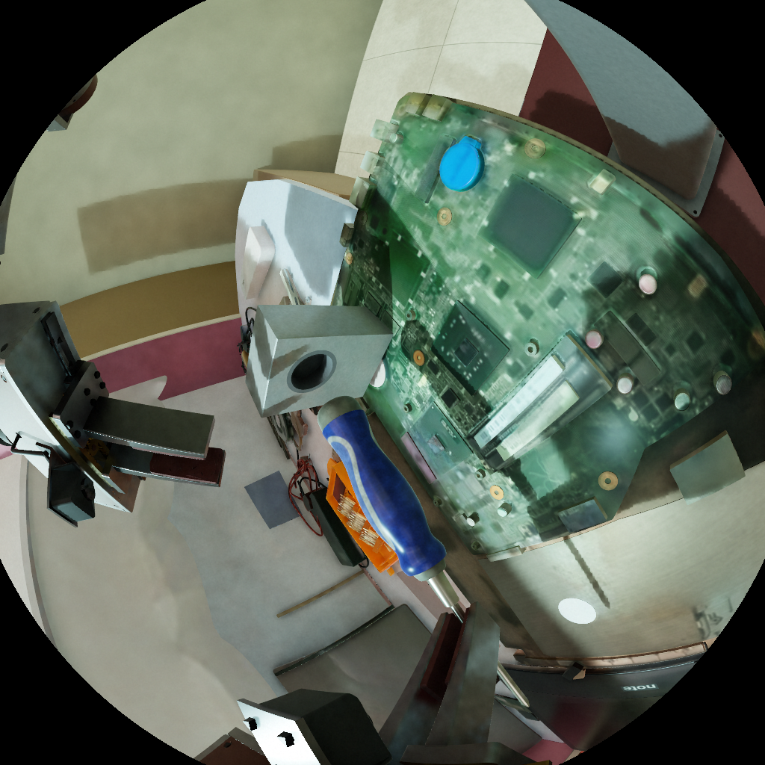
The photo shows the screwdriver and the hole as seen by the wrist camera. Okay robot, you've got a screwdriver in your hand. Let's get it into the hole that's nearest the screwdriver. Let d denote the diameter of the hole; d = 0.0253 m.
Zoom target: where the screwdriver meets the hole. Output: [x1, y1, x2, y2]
[220, 310, 510, 600]
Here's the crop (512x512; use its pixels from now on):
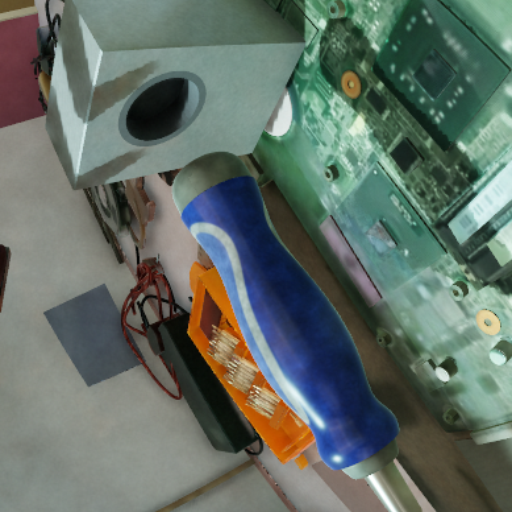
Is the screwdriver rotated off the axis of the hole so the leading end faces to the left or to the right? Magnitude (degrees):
right, 6°
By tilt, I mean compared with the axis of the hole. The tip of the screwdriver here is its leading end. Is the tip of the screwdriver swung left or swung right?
It's swung right.
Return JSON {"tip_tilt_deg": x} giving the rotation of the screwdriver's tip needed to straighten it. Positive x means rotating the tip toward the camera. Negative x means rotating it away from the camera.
{"tip_tilt_deg": -7}
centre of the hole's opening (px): (163, 110)
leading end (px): (199, 164)
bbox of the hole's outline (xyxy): [125, 77, 198, 140]
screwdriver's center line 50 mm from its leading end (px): (287, 322)
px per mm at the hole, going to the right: 3.2
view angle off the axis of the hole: 51°
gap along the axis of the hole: 23 mm
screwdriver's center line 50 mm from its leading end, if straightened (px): (303, 308)
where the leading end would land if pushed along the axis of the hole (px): (163, 110)
